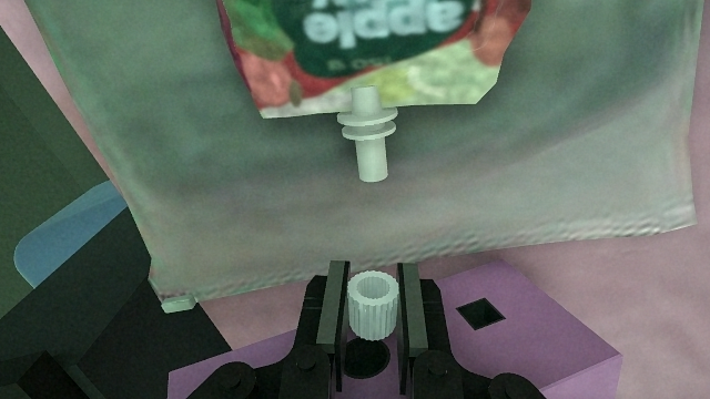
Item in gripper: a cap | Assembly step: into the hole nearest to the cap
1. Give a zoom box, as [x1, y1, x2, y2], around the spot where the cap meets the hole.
[310, 269, 440, 399]
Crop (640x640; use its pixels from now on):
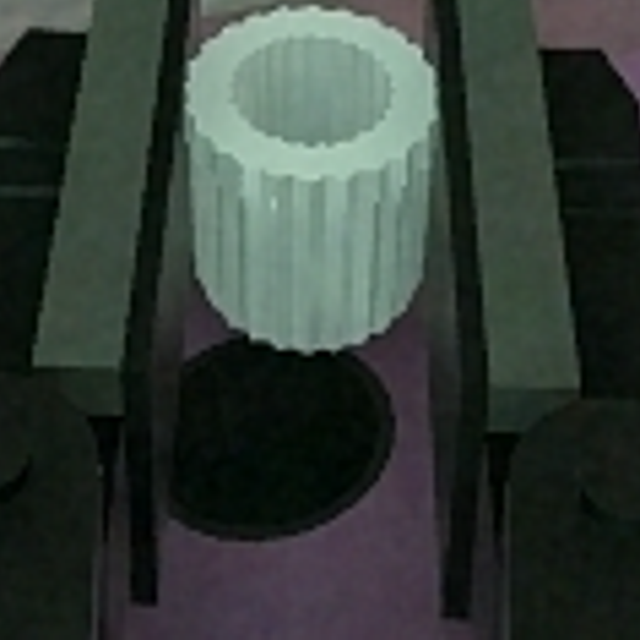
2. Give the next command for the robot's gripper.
Tilt the cap's tail end 7° to the left and 4° further from the camera, pivoting on its leading end. Move the cap 5 mm to the left and 1 mm further from the camera. Then push it straight in.
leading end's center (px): (308, 276)
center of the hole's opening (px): (263, 431)
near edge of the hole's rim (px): (276, 525)
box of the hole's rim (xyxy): [149, 344, 379, 527]
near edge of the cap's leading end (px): (322, 364)
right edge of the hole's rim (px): (378, 412)
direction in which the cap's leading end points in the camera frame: [0.01, 0.87, 0.49]
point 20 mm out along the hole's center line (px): (229, 222)
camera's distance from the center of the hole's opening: 16.6 cm
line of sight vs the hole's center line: 44°
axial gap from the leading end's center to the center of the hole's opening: 15 mm
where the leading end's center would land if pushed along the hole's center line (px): (330, 428)
